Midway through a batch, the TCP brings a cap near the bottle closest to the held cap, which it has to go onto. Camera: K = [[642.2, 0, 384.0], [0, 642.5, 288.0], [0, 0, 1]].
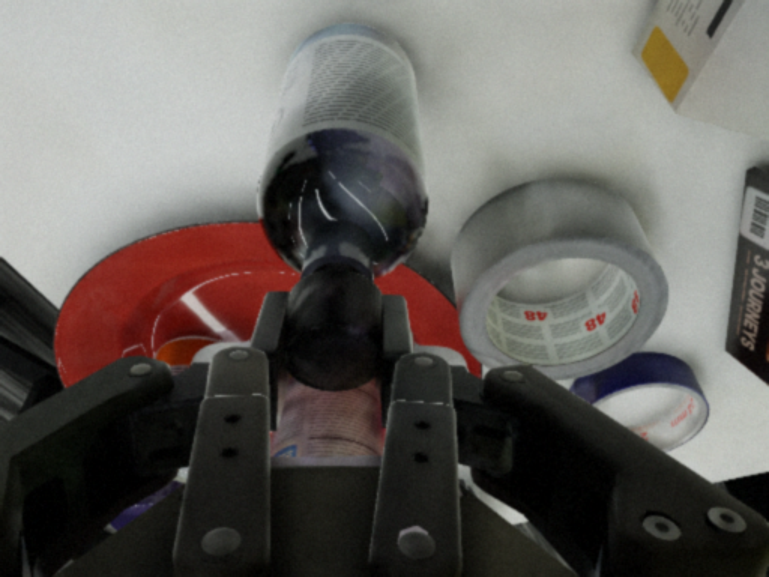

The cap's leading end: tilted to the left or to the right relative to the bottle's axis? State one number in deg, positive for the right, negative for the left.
-1
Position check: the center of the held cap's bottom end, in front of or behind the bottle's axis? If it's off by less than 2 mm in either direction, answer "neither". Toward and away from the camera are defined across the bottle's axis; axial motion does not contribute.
in front
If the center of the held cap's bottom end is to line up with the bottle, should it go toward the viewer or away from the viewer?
away
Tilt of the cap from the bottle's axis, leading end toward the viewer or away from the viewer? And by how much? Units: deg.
1 degree away
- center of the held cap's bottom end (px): [336, 305]
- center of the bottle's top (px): [337, 283]
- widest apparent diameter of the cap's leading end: 98 px
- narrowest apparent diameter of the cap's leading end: 70 px
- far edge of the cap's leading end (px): [333, 339]
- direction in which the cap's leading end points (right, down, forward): [-0.03, -0.66, 0.75]
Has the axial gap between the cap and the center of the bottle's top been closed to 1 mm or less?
no
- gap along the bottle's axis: 16 mm
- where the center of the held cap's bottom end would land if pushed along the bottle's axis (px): [338, 267]
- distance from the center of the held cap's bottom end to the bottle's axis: 6 mm
